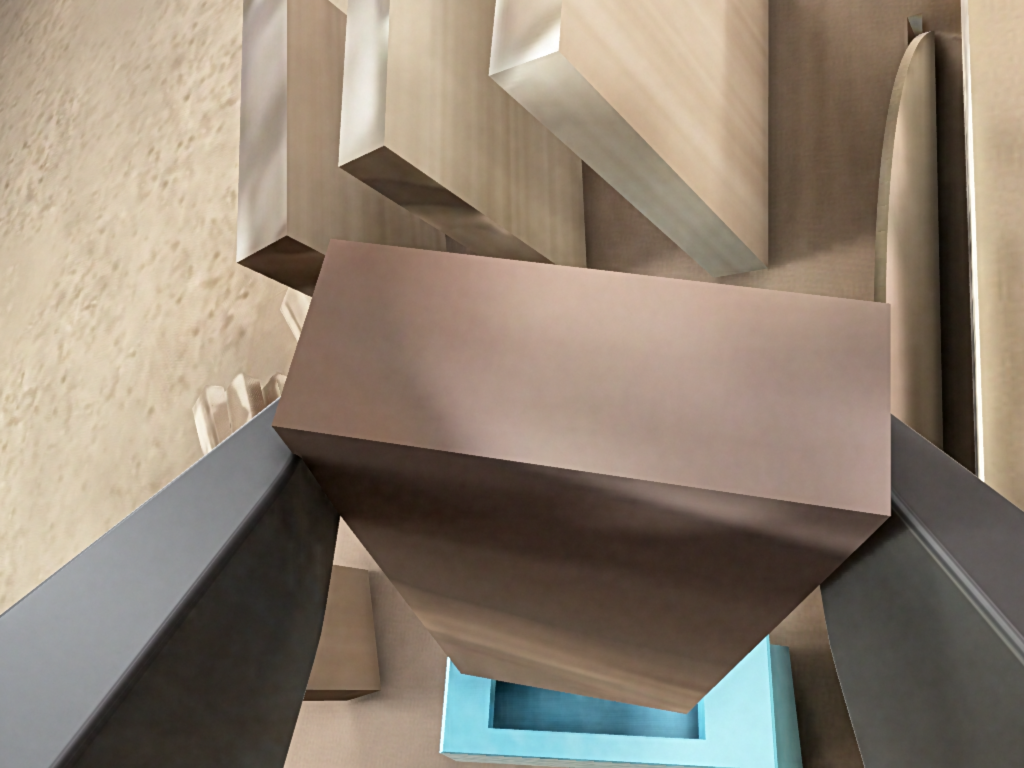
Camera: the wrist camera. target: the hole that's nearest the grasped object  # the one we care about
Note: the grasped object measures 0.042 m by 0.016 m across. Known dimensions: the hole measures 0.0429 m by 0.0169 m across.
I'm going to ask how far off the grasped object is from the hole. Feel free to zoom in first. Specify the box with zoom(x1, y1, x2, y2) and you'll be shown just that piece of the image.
zoom(260, 228, 800, 768)
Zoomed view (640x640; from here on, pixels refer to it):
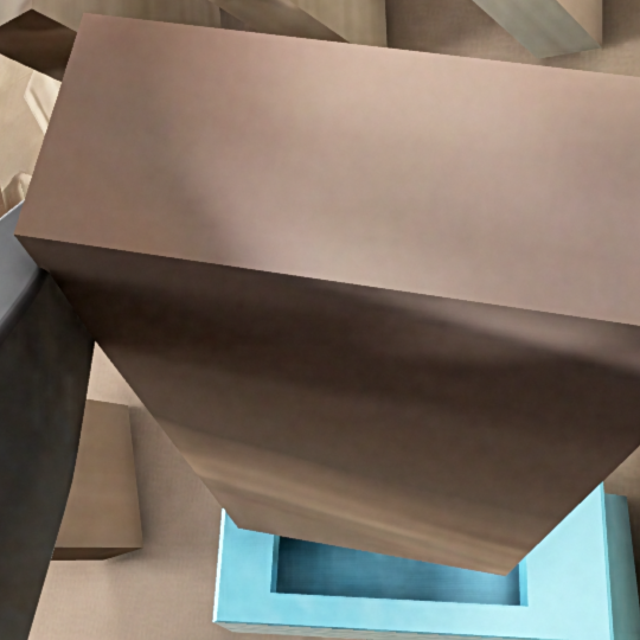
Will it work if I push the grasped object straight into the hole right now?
No. Twist the grasped object 7° anticlockwise, as seen from its tail end. Shift the grasped object 3.5 mm to the right and 5.1 mm toward the bottom of the picture. Then guide it straight in.
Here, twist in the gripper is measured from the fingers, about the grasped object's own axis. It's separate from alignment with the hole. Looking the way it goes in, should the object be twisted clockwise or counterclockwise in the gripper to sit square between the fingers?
It should be twisted counterclockwise in the gripper.
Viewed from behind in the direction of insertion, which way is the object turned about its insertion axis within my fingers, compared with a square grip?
Clockwise
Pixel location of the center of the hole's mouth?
[398, 546]
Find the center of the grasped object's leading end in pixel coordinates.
[377, 499]
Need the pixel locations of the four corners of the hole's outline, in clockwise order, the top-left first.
[276, 490], [524, 501], [528, 606], [270, 592]
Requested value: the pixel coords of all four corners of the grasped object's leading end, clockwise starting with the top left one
[257, 428], [515, 471], [505, 576], [238, 528]
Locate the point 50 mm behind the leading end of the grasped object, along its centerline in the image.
[378, 426]
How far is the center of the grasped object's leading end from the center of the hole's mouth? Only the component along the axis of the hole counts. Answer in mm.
Can't tell exactly when looking along the axis: about 3 to 23 mm. A look from the side would settle it.
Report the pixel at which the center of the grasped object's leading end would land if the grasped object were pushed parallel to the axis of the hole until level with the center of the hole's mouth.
[377, 516]
